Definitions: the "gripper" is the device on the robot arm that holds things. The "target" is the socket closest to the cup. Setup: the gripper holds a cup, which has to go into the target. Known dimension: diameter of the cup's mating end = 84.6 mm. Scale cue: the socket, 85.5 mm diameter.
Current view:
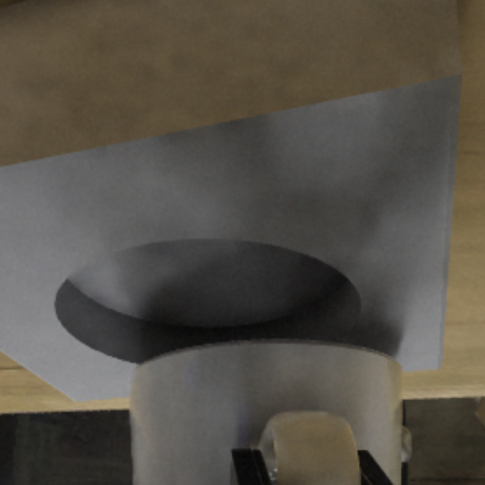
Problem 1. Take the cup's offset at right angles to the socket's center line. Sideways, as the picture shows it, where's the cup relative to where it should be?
Too far right

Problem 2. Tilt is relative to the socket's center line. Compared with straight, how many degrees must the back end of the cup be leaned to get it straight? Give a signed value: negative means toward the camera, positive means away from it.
-5.8°

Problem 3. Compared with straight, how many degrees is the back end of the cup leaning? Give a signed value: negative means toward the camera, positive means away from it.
+5.8°

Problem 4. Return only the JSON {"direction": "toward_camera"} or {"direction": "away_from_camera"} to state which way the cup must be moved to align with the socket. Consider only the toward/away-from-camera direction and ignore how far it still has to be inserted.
{"direction": "toward_camera"}

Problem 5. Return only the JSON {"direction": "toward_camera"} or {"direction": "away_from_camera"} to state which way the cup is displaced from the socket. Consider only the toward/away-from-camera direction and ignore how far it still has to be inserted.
{"direction": "away_from_camera"}
